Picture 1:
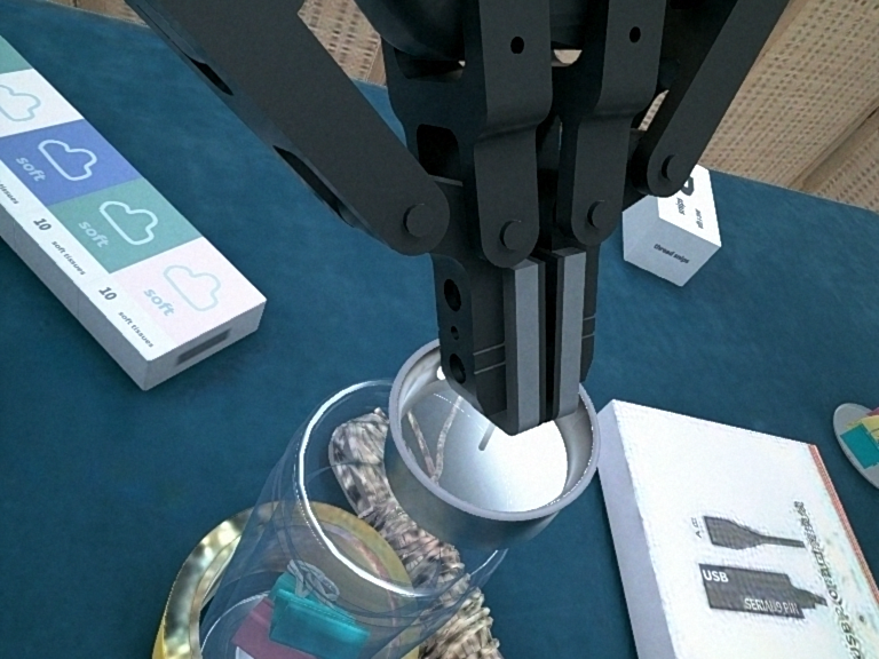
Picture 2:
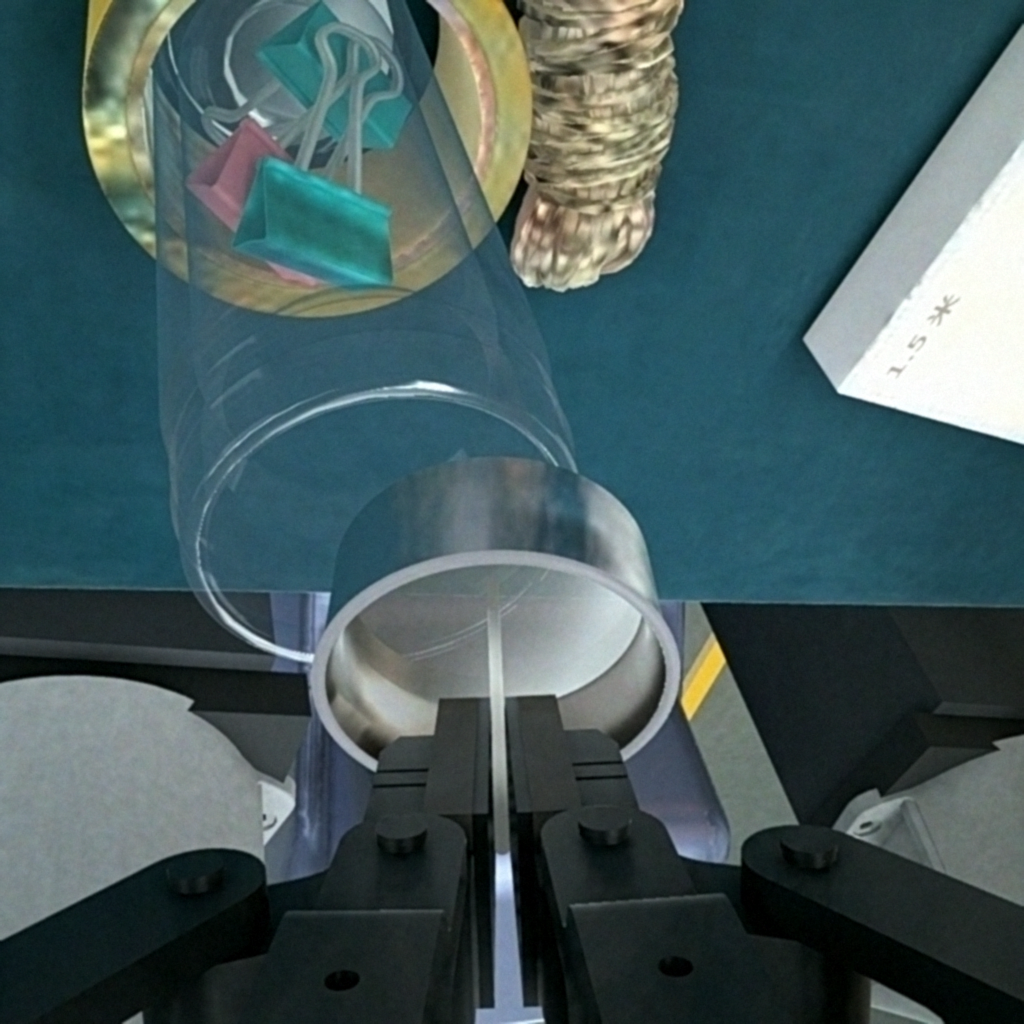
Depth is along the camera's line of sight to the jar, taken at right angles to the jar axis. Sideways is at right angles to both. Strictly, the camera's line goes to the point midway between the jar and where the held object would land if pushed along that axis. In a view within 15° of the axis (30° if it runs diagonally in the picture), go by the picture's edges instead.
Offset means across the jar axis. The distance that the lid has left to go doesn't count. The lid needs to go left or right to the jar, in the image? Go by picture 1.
Left
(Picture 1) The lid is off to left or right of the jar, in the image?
Right
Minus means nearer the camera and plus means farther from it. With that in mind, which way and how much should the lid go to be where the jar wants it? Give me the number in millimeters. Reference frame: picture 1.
-11.0 mm
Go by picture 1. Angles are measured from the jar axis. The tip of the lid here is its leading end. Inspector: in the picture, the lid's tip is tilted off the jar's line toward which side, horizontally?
Right
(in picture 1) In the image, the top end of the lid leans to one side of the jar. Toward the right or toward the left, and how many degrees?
Toward the left, 9°
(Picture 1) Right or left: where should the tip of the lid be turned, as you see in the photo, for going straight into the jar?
left
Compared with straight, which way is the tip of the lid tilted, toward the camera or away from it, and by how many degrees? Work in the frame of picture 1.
Away from the camera, 7°
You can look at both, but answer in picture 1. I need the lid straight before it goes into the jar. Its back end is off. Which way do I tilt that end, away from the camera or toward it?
Away from the camera.
